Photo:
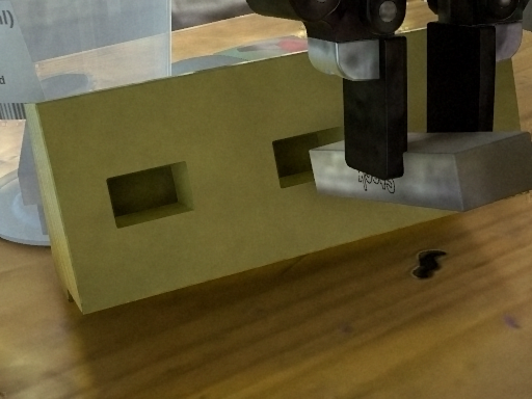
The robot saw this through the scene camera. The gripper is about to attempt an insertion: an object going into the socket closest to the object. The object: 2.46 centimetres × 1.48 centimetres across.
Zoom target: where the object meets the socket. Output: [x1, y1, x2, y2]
[222, 40, 532, 350]
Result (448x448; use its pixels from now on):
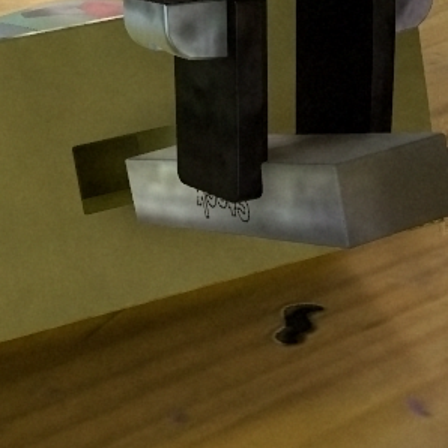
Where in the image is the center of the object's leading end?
x=177, y=178
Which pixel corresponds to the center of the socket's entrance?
x=129, y=169
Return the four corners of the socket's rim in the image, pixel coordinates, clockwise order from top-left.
x=71, y=146, x=173, y=123, x=185, y=191, x=84, y=215
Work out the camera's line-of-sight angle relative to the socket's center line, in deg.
23°
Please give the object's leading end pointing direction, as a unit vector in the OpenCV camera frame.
[-0.42, -0.07, 0.91]
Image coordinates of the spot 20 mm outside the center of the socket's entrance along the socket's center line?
x=164, y=174
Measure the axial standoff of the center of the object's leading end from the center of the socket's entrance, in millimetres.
12.2 mm
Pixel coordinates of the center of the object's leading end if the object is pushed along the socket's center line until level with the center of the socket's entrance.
x=155, y=174
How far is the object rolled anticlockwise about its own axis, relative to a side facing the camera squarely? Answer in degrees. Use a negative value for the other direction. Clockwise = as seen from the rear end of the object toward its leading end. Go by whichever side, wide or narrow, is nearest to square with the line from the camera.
17
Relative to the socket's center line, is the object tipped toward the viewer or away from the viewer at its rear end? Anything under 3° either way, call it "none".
Away
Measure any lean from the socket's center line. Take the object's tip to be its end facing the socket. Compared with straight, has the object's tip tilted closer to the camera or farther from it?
Closer to the camera.
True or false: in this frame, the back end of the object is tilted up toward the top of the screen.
True
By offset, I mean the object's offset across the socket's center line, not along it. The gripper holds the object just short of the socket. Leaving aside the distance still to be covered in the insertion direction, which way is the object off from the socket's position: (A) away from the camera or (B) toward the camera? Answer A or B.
A
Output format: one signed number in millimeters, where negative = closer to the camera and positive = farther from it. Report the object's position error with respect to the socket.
6.8
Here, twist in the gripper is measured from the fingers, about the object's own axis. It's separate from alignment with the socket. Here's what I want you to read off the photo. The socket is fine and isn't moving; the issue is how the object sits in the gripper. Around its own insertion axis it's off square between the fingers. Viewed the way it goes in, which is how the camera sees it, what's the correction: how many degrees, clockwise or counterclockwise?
5 degrees clockwise
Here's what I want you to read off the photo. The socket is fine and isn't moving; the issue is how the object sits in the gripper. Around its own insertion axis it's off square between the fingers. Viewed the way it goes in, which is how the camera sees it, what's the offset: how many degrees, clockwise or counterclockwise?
5 degrees counterclockwise
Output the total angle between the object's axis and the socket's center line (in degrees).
5°
